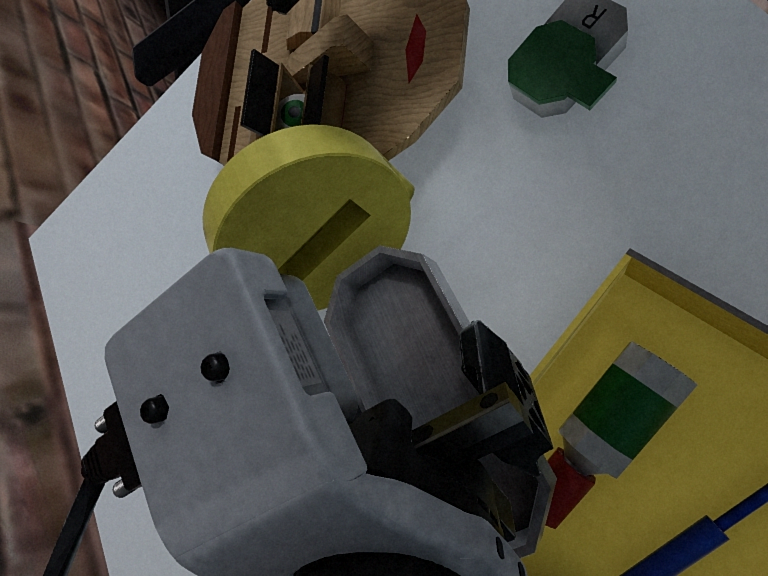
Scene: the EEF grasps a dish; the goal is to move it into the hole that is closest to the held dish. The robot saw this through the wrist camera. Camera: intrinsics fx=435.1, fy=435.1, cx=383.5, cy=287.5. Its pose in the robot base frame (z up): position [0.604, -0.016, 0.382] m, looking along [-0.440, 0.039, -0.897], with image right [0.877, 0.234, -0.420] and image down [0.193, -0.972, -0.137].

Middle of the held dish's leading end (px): (366, 264)
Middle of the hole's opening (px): (320, 246)
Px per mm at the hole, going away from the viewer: 1.2
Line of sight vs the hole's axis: 45.9°
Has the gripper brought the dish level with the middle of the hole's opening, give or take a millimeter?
No
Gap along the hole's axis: 31 mm
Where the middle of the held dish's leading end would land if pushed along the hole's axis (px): (344, 227)
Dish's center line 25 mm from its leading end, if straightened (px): (386, 299)
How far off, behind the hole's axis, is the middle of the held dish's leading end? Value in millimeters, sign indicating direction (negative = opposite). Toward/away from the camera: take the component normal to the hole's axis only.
-4
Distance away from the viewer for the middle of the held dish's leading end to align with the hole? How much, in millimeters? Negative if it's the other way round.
4
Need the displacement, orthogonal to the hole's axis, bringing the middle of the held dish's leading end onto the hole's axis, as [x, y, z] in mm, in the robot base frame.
[-10.9, -12.8, 2.3]
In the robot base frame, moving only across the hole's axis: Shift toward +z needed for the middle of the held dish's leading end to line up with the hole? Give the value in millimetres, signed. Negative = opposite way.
2
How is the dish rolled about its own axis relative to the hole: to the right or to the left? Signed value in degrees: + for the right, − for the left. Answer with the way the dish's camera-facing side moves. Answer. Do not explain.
-0.1
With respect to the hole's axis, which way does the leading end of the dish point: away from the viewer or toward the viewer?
Toward
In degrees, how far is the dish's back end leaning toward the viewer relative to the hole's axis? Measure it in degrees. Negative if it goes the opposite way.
-12.9
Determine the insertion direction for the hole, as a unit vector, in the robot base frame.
[-0.76, 0.60, -0.25]
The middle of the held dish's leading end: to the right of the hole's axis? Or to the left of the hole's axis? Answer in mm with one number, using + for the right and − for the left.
17
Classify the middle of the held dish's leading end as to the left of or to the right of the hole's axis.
Right
